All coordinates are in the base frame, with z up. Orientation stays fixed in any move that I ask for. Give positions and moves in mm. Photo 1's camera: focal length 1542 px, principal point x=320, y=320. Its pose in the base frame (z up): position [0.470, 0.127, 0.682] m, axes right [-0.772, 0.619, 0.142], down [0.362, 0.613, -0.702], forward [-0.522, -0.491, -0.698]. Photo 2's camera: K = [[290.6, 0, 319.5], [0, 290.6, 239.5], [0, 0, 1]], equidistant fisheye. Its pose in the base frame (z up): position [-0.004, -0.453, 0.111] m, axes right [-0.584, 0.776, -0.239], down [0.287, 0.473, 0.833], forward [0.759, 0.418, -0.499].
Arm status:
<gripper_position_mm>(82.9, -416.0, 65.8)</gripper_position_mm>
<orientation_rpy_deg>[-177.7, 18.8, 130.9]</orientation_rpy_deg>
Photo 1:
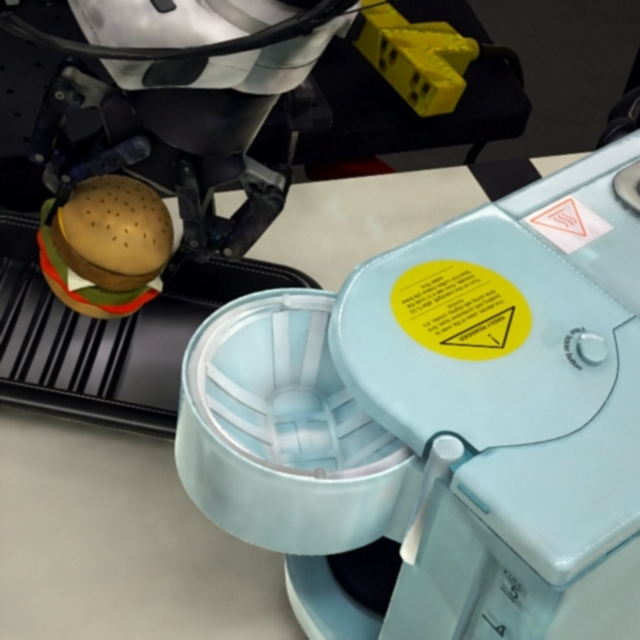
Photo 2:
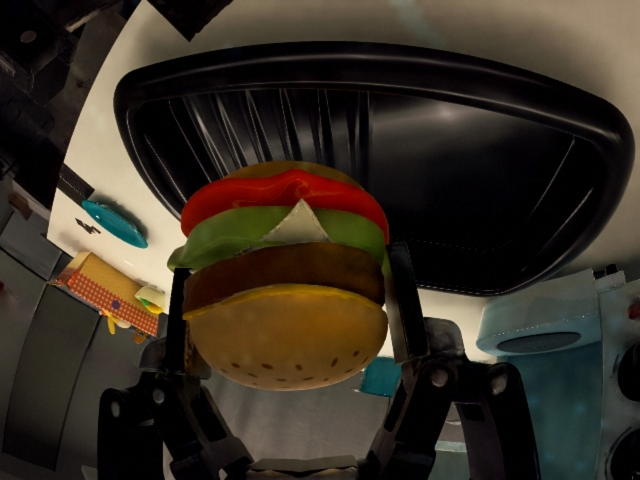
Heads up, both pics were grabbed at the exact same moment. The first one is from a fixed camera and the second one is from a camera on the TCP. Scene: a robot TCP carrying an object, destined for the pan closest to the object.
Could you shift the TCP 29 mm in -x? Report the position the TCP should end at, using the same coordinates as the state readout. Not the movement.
(53.9, -416.0, 65.8)
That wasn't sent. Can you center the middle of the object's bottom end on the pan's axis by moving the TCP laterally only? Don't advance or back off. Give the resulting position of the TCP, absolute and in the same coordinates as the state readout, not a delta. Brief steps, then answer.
Now at (82.9, -416.0, 65.8)
Move by (-3.6, 25.8, 0.0)
x: 82.9 - 3.6 = 79.3
y: -416.0 + 25.8 = -390.2
z: 65.8 + 0.0 = 65.8
So: (79.3, -390.2, 65.8)
